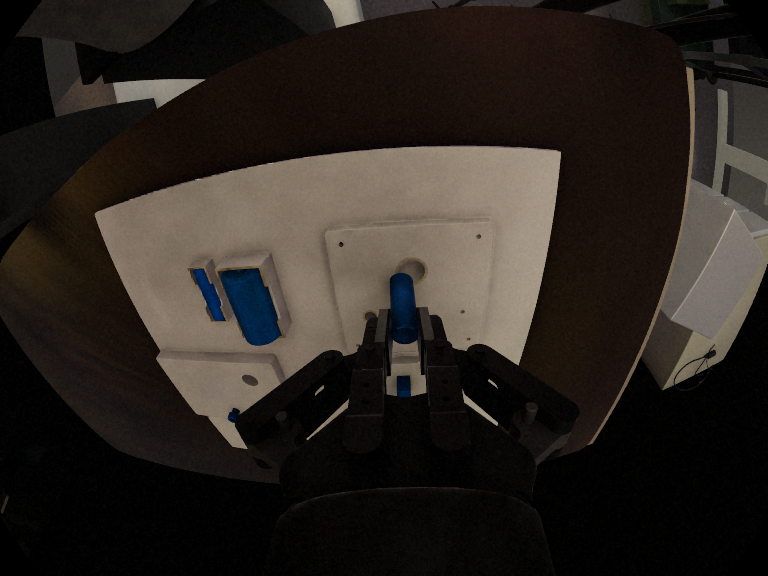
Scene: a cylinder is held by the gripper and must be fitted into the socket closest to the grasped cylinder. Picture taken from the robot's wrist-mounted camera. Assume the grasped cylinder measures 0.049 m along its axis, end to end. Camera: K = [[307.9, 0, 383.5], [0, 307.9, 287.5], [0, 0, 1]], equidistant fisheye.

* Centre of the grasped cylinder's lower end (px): [401, 280]
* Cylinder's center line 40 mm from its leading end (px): [404, 324]
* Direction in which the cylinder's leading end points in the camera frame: [-0.01, -0.66, 0.76]
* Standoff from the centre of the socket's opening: 3 mm
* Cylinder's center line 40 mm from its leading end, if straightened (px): [403, 318]
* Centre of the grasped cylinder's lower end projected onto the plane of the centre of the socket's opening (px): [401, 278]
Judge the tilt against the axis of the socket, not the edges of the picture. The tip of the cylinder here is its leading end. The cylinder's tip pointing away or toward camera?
toward
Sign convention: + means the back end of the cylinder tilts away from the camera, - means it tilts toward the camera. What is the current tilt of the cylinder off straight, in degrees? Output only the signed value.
+7
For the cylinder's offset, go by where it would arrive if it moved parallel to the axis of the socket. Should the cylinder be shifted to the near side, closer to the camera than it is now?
Yes
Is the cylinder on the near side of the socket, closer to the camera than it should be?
No
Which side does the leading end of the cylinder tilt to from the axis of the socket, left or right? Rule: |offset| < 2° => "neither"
neither
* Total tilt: 7°
